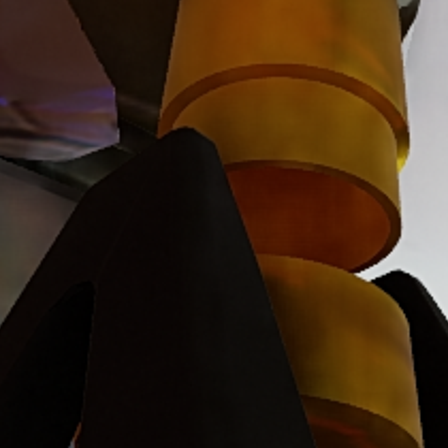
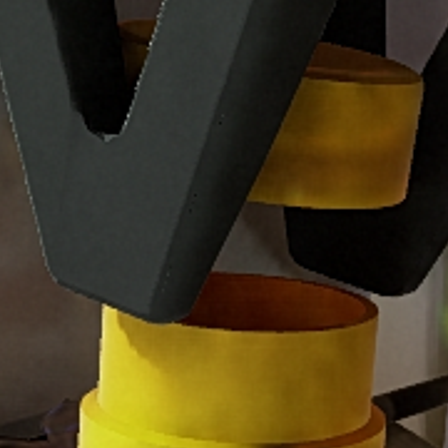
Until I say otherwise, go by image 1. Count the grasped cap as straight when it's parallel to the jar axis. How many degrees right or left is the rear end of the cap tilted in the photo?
2° right.
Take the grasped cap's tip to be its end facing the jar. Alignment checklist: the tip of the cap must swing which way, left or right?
right
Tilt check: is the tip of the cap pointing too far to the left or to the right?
left
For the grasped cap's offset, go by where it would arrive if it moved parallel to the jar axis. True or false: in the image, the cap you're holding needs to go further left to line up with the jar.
False
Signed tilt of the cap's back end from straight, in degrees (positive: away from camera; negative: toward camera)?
-5°
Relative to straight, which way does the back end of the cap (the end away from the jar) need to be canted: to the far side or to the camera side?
Far side
